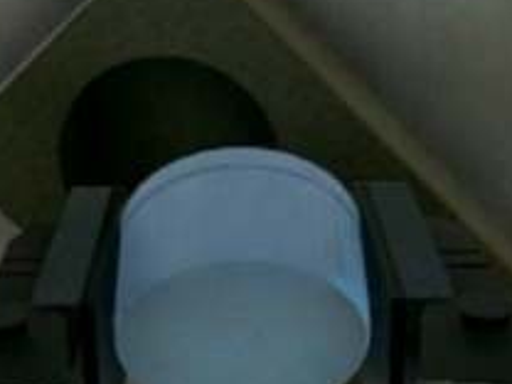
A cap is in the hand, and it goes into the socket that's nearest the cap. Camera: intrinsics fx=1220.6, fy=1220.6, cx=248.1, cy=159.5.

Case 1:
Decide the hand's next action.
Swing the cap's rear end 11° to the left and 17° nearer to the camera, pivoting on its leading end. Shift the cap 12.2 mm to the left and 3.9 mm further from the camera. Then guide it straight in.
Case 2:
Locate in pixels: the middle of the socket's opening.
(168, 162)
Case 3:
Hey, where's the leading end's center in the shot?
(240, 235)
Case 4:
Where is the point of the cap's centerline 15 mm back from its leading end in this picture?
(242, 327)
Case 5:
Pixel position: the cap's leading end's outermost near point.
(276, 149)
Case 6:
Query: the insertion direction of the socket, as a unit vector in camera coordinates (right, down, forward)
[0.09, -0.40, 0.91]
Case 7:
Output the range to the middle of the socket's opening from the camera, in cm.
17.8 cm
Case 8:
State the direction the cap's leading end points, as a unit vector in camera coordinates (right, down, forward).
[-0.02, -0.68, 0.74]
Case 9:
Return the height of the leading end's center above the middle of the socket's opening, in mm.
23.2 mm
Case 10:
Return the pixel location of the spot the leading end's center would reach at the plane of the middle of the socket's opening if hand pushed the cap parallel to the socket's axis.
(256, 162)
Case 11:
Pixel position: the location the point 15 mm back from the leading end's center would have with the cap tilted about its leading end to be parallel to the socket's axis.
(227, 294)
